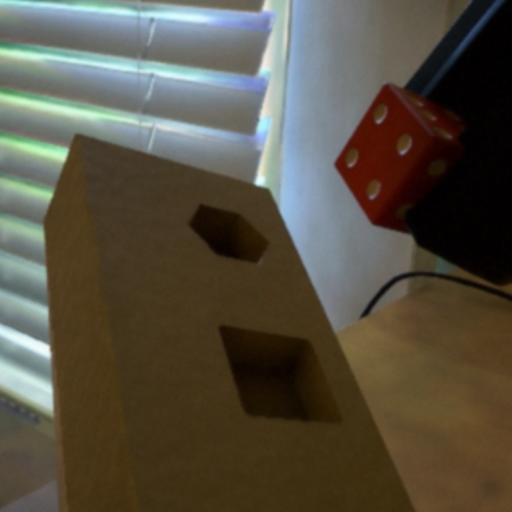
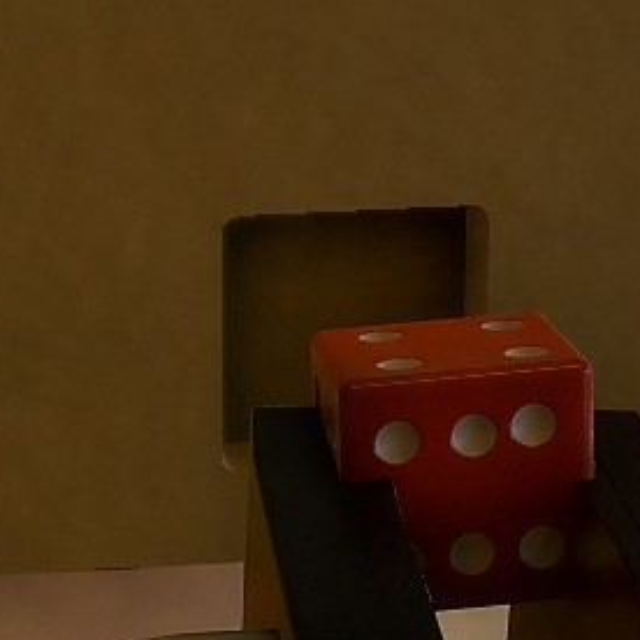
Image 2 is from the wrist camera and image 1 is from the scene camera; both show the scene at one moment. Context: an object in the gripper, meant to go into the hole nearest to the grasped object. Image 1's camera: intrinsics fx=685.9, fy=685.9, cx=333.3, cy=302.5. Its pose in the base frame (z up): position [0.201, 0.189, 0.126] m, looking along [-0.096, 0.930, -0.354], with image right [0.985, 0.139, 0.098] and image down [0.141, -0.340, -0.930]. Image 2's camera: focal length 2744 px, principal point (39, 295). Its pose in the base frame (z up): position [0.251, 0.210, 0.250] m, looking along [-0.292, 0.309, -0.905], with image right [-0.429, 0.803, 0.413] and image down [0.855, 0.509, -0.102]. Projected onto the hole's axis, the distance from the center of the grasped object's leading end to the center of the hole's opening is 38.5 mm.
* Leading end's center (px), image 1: (388, 205)
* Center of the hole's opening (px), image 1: (280, 373)
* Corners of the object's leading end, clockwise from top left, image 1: (330, 164), (402, 185), (446, 246), (371, 228)
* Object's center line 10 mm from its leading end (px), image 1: (426, 148)
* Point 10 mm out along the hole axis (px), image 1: (307, 335)
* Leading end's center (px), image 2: (428, 430)
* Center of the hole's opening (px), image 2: (354, 339)
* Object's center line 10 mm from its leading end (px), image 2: (461, 470)
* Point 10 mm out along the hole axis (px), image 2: (376, 369)
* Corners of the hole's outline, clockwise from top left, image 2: (216, 217), (488, 204), (489, 459), (222, 472)
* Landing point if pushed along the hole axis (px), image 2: (335, 305)
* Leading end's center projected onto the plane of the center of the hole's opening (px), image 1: (269, 378)

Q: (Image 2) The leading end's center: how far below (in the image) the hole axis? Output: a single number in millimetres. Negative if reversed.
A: -2.7

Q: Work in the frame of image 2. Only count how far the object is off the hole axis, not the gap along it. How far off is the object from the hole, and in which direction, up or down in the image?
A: 2.7 mm up

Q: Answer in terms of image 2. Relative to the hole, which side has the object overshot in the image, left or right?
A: Left

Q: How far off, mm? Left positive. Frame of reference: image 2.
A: 1.5 mm

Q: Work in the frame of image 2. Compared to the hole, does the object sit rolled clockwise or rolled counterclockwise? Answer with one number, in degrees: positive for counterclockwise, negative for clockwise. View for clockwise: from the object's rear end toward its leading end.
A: 3

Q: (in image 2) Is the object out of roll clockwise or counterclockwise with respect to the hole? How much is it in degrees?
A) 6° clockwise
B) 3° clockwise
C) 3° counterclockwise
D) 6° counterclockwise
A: C

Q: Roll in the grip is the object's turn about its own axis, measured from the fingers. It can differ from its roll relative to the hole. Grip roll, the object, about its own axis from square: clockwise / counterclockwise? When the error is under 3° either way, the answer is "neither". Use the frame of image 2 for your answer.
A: Counterclockwise

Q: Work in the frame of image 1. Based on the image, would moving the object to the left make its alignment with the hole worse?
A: Yes
